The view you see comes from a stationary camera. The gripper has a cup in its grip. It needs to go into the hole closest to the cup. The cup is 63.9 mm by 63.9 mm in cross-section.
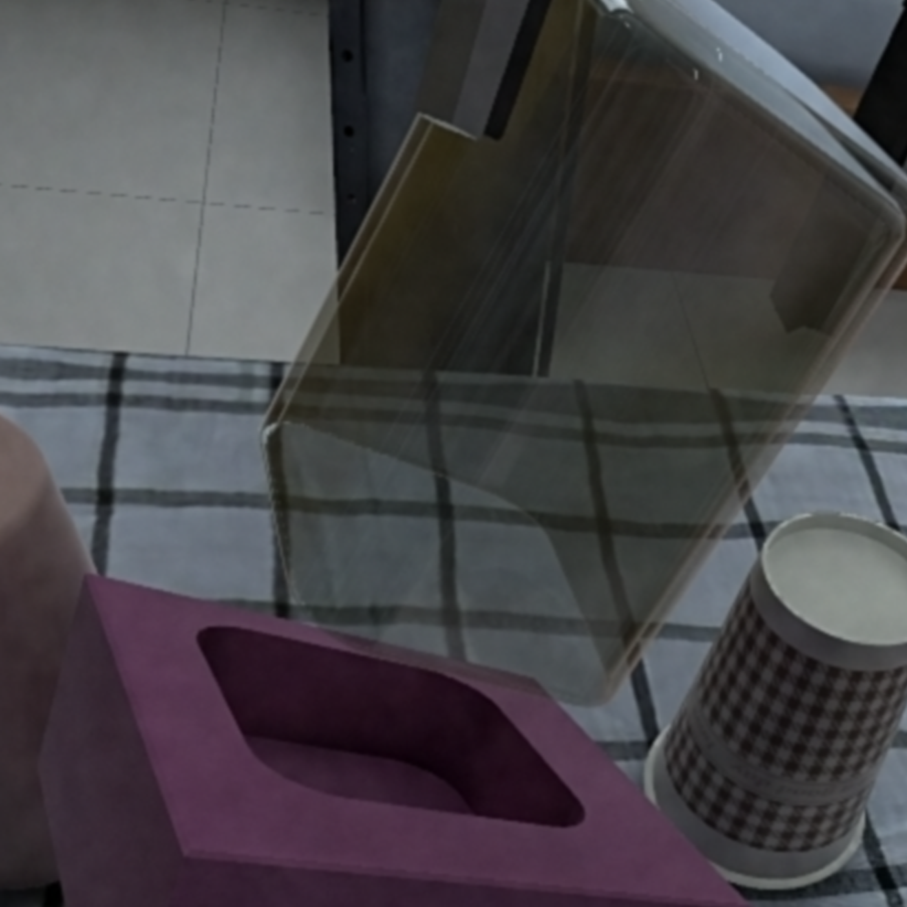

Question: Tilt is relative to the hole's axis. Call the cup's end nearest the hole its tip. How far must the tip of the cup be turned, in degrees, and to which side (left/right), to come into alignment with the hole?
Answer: 8.5 degrees, right
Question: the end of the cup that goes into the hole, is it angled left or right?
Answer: left
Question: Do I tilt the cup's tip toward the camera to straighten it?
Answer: Yes.
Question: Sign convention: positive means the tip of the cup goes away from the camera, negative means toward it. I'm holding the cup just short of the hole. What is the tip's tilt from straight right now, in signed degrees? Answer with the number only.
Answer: 16.7
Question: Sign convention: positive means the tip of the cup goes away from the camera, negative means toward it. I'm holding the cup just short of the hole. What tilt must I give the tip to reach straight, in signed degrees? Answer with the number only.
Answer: -16.7
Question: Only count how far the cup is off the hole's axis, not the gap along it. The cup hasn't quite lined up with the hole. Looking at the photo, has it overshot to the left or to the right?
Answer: It has overshot to the left.
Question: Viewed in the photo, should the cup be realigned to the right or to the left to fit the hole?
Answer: Right
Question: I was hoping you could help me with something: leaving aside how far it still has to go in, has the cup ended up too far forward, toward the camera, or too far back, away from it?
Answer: forward
